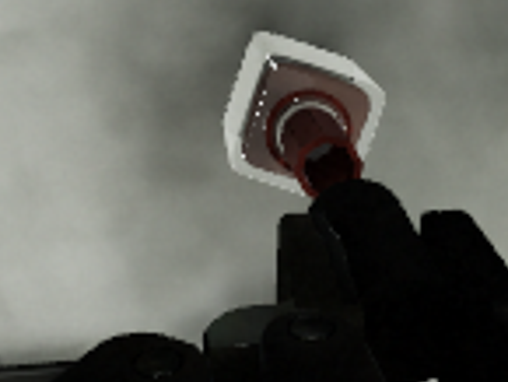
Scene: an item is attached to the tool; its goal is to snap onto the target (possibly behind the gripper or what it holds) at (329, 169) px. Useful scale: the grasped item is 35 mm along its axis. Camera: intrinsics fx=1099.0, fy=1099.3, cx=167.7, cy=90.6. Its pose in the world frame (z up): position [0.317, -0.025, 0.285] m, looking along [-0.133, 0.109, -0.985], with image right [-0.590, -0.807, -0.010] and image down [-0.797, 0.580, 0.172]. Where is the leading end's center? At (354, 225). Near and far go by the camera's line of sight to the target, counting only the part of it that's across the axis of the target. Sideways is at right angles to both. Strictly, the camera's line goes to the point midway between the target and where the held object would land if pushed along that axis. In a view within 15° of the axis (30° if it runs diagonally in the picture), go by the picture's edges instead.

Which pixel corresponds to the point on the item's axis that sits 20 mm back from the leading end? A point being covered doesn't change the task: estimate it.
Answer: (380, 283)
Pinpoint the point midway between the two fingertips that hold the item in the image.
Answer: (369, 270)
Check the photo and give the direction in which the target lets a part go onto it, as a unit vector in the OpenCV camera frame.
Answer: [0.01, -0.17, 0.99]
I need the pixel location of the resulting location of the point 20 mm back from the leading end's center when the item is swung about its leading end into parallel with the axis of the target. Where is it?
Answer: (375, 265)
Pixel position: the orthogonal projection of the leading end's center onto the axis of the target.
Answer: (345, 198)
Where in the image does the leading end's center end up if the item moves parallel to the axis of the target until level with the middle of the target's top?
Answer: (337, 193)
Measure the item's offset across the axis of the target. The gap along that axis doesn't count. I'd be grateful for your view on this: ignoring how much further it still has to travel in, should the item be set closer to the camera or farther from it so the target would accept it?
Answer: closer
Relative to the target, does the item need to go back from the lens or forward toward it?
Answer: Forward toward the lens, 5 mm.
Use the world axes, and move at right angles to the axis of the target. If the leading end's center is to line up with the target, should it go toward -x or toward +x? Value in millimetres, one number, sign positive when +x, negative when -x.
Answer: 5
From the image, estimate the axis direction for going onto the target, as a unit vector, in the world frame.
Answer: [0.00, 0.00, -1.00]
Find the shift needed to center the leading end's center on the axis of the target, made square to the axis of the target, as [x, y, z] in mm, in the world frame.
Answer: [4.6, -1.4, 0.0]
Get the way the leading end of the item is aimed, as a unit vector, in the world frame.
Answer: [0.14, -0.05, -0.99]
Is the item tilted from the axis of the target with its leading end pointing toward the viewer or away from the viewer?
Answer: Toward
